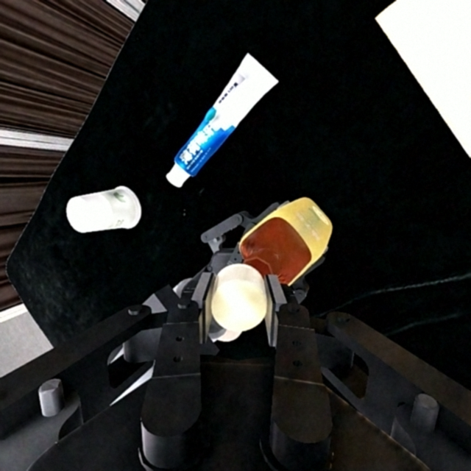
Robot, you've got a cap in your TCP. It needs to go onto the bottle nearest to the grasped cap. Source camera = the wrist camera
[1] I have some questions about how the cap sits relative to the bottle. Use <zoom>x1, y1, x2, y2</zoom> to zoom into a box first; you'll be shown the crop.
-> <zoom>200, 210, 310, 320</zoom>
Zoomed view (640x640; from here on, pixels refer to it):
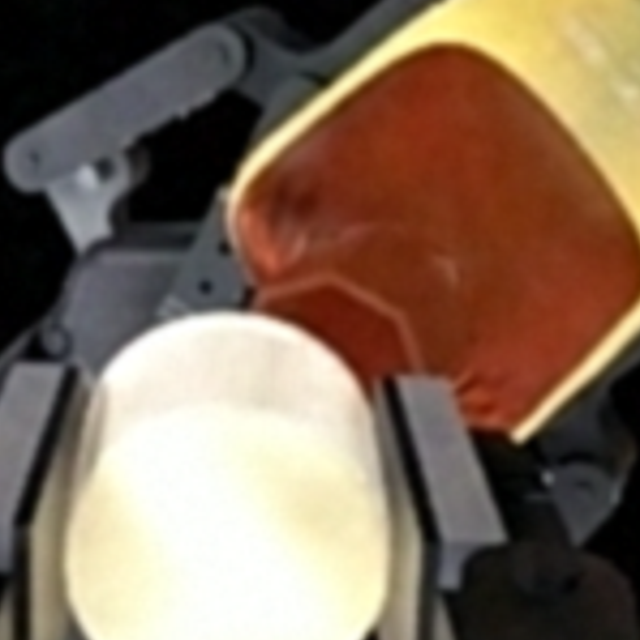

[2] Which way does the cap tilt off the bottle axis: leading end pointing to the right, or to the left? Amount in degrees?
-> 21° left

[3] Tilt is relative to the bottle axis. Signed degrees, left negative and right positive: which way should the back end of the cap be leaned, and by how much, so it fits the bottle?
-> -21°

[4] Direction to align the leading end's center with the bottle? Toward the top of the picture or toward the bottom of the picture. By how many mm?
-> 2.2 mm up

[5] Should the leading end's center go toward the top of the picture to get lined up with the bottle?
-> Yes

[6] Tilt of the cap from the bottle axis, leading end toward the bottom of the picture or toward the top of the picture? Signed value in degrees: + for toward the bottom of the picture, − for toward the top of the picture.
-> 0
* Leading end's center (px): (231, 448)
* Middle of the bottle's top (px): (327, 374)
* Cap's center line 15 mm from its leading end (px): (229, 514)
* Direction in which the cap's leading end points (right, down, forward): [0.03, -0.23, 0.97]
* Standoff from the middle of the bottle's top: 18.9 mm
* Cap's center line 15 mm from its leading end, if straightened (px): (173, 507)
